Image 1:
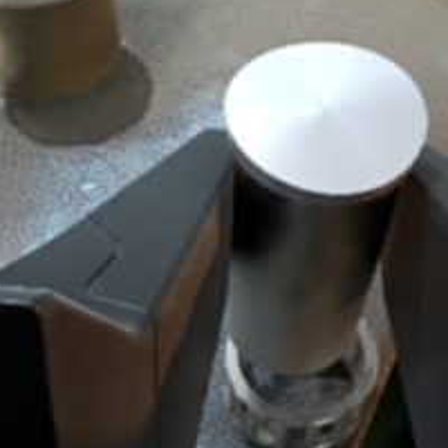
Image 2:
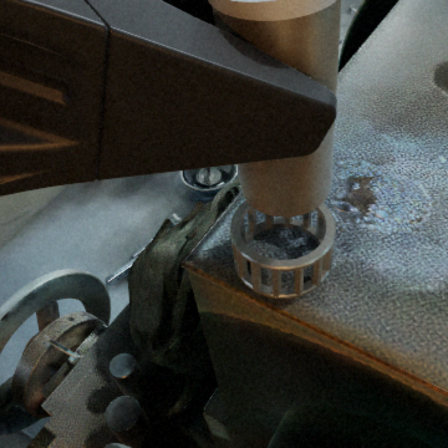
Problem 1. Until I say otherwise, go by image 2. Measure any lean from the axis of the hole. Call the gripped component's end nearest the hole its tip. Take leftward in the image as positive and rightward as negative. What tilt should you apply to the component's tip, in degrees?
2°
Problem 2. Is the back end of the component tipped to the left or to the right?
left
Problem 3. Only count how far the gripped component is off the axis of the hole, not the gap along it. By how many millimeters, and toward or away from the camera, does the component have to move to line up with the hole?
2 mm toward the camera.
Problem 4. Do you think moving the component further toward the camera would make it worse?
No
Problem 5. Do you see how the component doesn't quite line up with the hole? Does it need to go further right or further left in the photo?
It needs to go further left.
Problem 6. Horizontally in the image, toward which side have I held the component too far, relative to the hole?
The right.
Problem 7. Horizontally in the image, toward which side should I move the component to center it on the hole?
The left.
